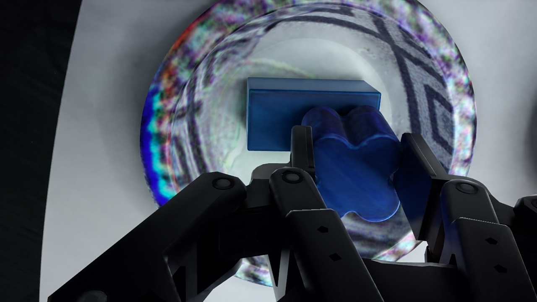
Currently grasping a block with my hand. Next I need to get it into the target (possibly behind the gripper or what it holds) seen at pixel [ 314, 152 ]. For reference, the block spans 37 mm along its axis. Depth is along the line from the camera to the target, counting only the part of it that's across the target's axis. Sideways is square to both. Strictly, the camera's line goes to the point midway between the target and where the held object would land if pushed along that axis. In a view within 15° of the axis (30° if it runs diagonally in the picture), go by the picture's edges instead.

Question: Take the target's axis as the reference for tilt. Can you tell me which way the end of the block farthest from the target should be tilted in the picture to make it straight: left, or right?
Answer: Right
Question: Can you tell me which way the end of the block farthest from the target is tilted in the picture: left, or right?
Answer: Left
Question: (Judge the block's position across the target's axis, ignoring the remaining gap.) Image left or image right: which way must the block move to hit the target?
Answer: Image left
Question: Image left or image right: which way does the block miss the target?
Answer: Image right
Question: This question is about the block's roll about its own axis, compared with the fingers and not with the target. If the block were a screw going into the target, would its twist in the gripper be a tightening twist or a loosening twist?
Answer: It would be a loosening twist of 6 degrees.
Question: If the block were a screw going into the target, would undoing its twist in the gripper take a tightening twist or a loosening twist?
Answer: It would take a tightening twist of 6 degrees.
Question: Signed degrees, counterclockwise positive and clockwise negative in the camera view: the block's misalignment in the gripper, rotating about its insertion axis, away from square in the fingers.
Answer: 6°
